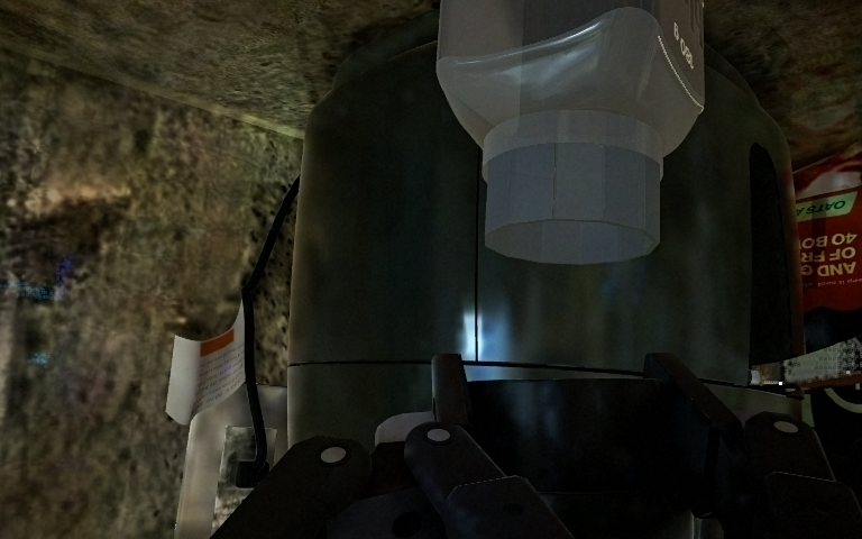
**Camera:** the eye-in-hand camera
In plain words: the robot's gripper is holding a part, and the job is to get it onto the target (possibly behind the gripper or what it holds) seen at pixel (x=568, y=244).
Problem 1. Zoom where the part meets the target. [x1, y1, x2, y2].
[380, 79, 840, 539]
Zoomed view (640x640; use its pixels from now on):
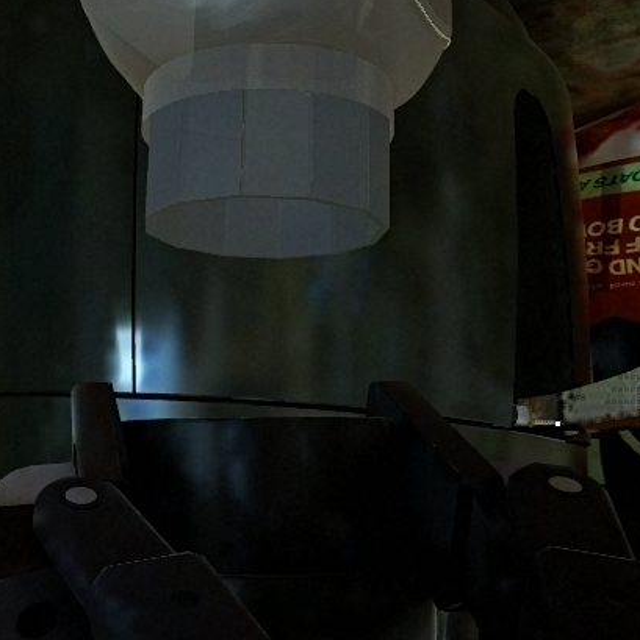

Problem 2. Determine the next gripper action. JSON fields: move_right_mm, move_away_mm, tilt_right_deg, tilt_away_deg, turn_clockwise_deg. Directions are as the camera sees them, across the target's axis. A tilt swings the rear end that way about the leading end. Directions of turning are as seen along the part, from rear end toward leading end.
{"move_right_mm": 1.3, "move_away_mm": -4.2, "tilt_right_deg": -5, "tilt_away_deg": -1, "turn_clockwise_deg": 0}
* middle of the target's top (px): (262, 230)
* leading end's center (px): (248, 420)
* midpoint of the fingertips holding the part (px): (239, 426)
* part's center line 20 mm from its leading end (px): (255, 543)
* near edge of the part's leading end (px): (248, 413)
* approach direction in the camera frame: [0.07, -0.97, 0.22]
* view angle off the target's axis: 75°
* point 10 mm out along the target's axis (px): (260, 287)
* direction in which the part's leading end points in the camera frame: [-0.02, -0.98, 0.21]

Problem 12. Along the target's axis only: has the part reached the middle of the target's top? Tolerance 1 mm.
no
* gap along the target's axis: 32.0 mm
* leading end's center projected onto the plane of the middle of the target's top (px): (254, 236)
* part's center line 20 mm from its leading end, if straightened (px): (244, 543)
